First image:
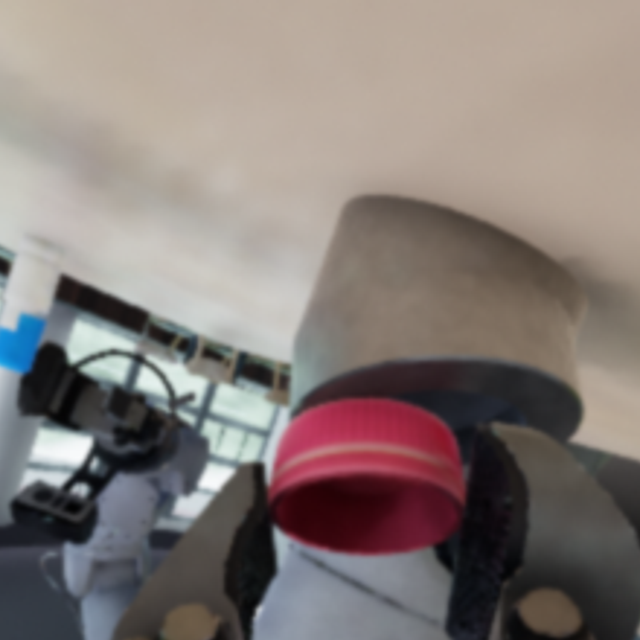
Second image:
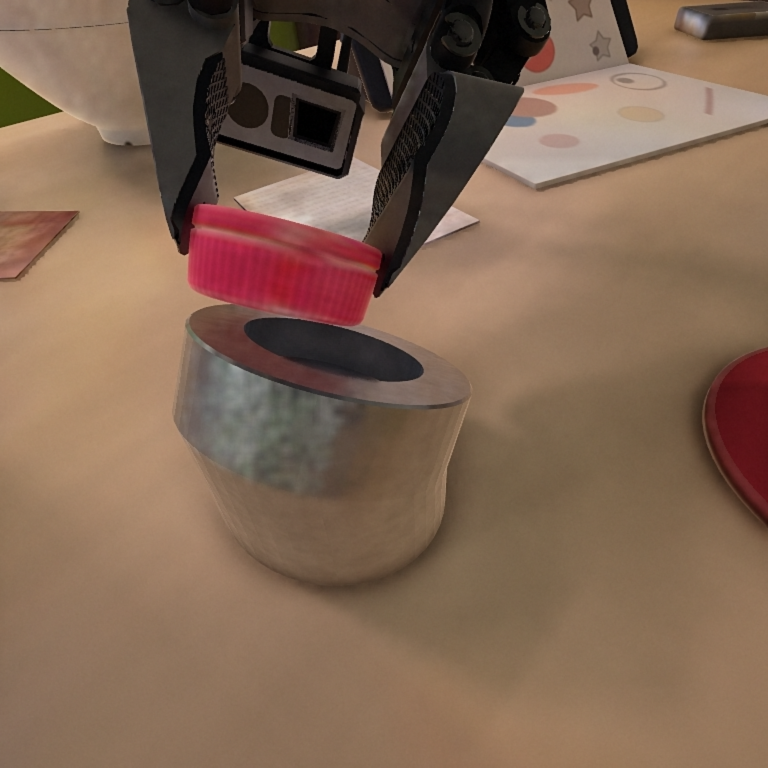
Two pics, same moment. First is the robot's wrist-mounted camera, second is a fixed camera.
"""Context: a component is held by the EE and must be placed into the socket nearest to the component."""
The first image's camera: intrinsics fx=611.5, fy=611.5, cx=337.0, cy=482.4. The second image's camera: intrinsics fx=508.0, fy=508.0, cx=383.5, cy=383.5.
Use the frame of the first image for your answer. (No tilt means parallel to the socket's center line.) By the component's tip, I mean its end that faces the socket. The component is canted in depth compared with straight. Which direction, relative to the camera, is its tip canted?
Away from the camera
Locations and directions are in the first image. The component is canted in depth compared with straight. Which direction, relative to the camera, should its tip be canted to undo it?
Toward the camera
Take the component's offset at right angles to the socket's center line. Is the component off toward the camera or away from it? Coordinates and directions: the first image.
toward
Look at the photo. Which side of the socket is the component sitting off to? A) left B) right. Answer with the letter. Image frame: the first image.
A
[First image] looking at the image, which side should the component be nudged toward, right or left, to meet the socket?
right
